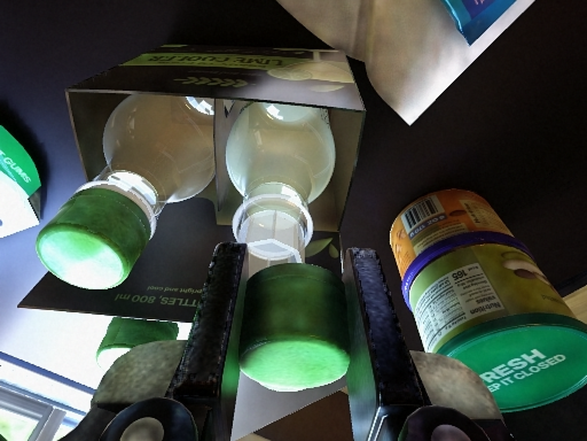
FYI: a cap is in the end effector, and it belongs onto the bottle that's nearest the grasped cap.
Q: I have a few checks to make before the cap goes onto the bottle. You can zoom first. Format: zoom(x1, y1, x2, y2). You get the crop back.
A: zoom(150, 170, 410, 430)
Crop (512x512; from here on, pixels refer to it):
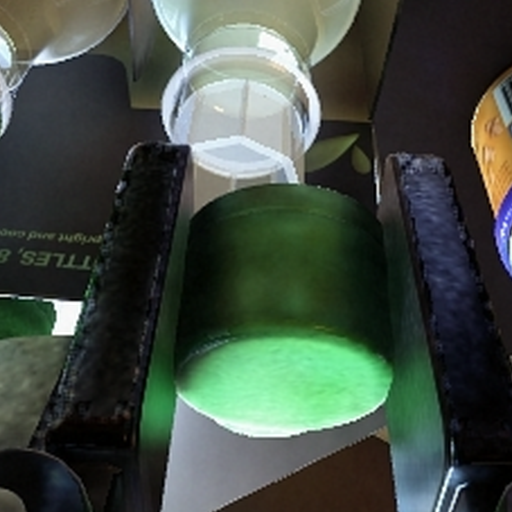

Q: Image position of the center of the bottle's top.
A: (232, 190)

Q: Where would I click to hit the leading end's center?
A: (285, 249)

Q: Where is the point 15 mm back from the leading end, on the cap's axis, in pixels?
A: (283, 364)

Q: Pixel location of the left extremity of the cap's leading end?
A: (182, 244)

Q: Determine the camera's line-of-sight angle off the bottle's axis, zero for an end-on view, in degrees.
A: 44°

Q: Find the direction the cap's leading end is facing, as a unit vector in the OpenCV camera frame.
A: [0.02, -0.67, 0.74]

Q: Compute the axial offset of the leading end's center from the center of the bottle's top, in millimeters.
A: 14 mm

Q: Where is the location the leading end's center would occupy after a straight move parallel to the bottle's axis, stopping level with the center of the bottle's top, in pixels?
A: (286, 171)

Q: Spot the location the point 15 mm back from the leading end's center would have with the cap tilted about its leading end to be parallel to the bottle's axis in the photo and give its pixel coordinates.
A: (282, 356)

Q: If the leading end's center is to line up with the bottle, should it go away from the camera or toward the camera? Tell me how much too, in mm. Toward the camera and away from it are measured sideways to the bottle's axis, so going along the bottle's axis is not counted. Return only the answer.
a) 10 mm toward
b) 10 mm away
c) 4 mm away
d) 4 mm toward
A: c

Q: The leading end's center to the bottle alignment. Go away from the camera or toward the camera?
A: away

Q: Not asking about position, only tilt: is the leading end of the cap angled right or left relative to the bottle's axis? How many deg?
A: left, 1°

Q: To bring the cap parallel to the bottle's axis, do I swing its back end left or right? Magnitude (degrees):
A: left, 1°

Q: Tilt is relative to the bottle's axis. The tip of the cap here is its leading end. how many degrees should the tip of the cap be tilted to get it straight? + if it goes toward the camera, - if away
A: -6°
